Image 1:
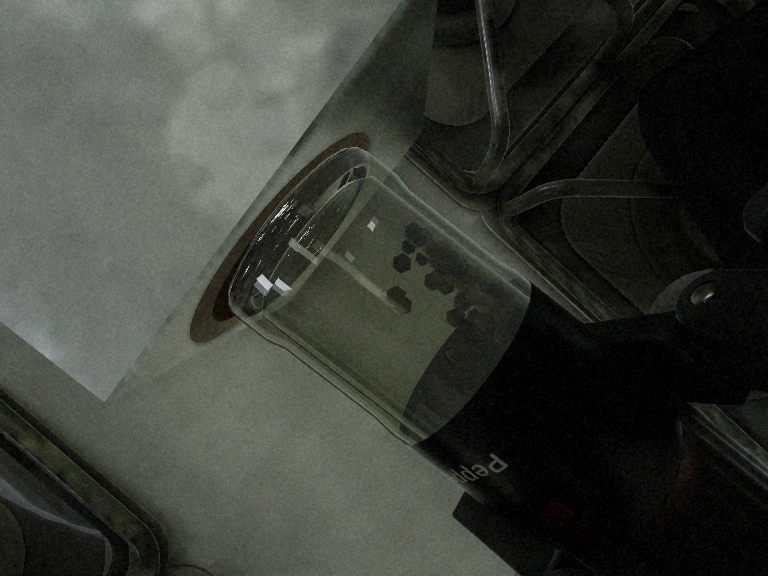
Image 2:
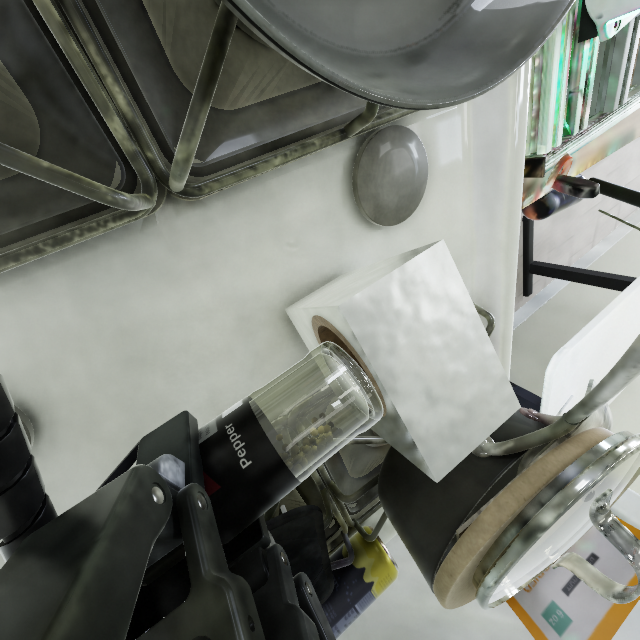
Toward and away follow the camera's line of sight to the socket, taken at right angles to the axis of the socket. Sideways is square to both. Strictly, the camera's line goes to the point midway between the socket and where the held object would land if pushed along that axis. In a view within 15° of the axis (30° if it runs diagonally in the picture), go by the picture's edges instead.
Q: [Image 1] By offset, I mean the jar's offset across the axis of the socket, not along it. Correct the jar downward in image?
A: Yes

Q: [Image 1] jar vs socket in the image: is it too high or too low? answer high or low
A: high

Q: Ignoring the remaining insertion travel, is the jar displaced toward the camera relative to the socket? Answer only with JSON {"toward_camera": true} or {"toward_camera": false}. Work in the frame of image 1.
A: {"toward_camera": true}
